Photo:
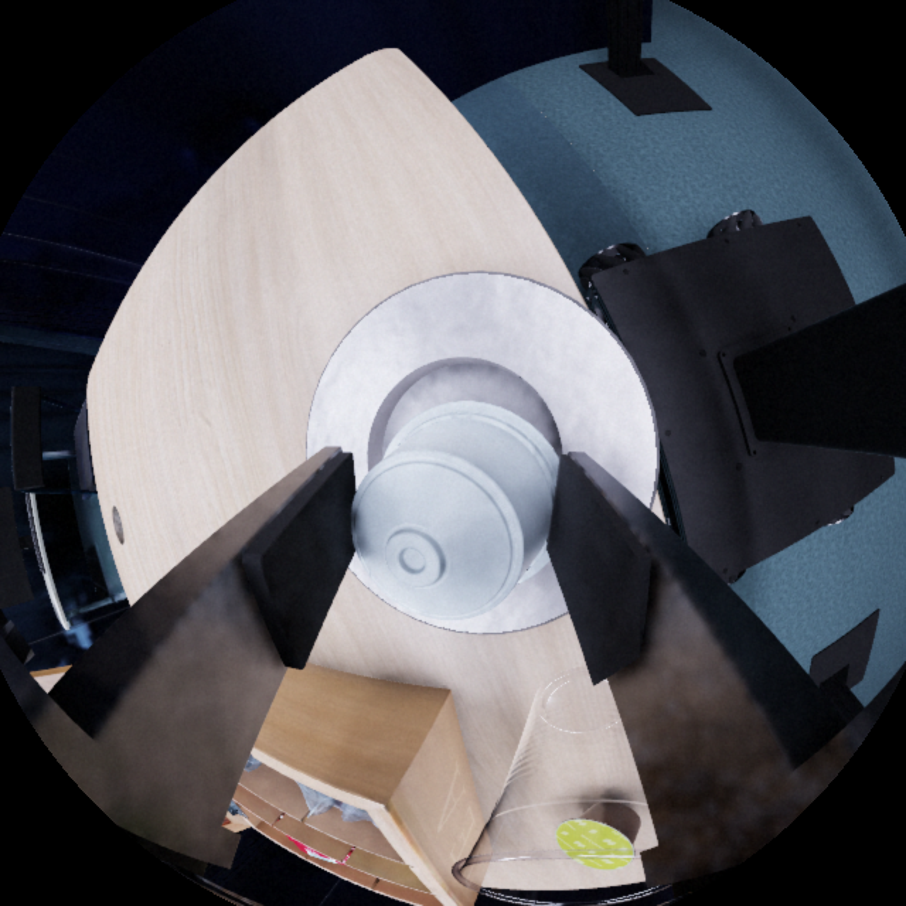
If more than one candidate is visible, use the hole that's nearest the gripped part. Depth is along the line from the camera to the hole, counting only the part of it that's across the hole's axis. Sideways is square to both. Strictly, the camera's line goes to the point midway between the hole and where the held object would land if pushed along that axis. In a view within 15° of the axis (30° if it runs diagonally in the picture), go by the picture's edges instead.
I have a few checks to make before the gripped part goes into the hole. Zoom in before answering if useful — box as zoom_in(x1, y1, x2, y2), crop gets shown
zoom_in(240, 250, 670, 680)
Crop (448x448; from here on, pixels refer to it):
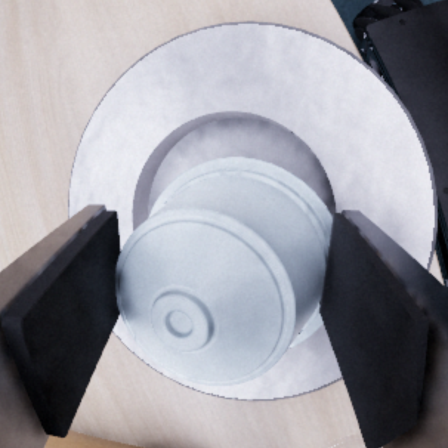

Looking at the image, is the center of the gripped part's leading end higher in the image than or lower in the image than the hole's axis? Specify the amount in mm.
11.5 mm lower

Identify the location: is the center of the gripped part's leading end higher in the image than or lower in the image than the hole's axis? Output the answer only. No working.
Lower

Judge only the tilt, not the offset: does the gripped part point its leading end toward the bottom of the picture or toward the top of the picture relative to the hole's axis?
Up

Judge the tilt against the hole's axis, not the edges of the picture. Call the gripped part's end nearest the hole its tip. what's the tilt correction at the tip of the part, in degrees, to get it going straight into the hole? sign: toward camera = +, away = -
-3°

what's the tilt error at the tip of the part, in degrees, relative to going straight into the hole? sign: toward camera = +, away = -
+3°

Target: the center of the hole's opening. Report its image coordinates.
(225, 220)

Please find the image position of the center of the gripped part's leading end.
(238, 262)

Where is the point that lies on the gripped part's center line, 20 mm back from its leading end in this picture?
(211, 291)

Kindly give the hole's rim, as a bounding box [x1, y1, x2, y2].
[132, 111, 336, 323]

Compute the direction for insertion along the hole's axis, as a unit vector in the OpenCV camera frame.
[0.31, -0.08, 0.95]

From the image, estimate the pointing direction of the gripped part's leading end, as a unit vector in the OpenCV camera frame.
[0.32, -0.17, 0.93]

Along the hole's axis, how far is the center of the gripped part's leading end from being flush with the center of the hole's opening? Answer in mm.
4.8 mm

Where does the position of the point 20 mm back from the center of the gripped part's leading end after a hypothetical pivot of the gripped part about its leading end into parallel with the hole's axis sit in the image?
(212, 282)

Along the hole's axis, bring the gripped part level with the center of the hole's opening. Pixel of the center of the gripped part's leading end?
(242, 259)
